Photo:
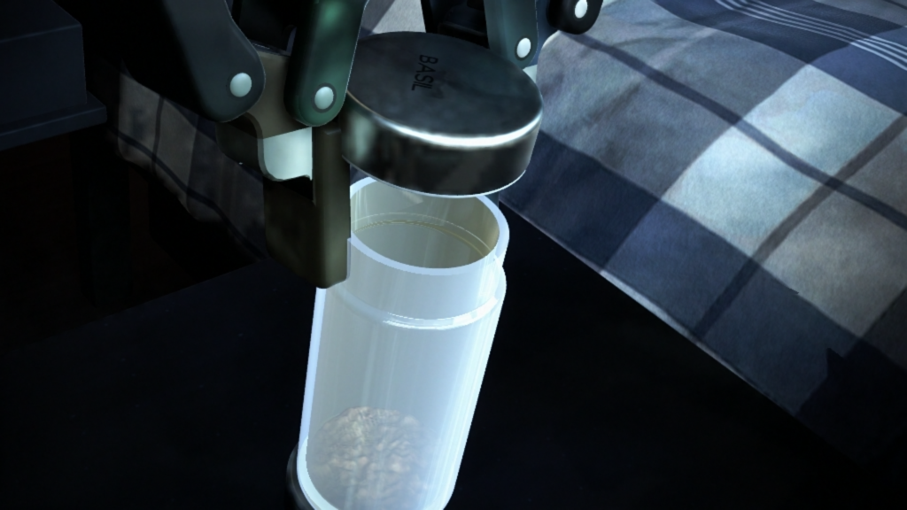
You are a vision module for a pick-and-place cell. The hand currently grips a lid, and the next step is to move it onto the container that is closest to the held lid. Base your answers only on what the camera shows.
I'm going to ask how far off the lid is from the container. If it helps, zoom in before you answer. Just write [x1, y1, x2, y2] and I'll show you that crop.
[280, 0, 590, 310]
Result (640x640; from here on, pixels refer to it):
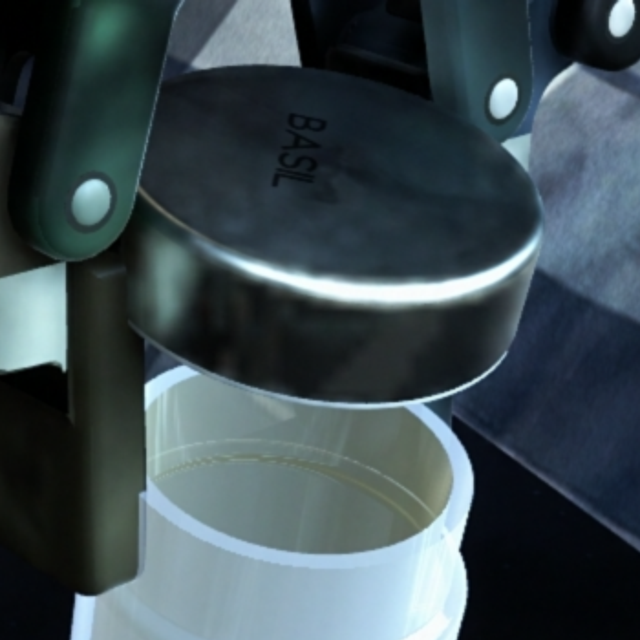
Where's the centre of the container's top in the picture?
[296, 453]
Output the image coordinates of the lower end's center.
[306, 282]
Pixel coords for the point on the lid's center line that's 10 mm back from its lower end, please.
[324, 198]
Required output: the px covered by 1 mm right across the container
9.4
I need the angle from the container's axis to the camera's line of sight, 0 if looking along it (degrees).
55
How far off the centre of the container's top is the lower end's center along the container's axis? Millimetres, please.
18 mm
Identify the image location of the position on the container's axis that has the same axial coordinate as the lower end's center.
[322, 308]
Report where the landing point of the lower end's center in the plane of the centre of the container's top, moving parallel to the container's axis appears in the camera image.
[282, 425]
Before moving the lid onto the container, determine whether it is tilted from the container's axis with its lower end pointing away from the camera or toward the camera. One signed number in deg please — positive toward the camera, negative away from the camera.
-1
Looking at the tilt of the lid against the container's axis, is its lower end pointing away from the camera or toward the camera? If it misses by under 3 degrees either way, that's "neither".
neither
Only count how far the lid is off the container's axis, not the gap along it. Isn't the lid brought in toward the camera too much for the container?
No
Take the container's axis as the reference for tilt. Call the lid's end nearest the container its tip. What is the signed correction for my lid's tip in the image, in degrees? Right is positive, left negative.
2°
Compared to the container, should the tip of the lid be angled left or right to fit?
Right.
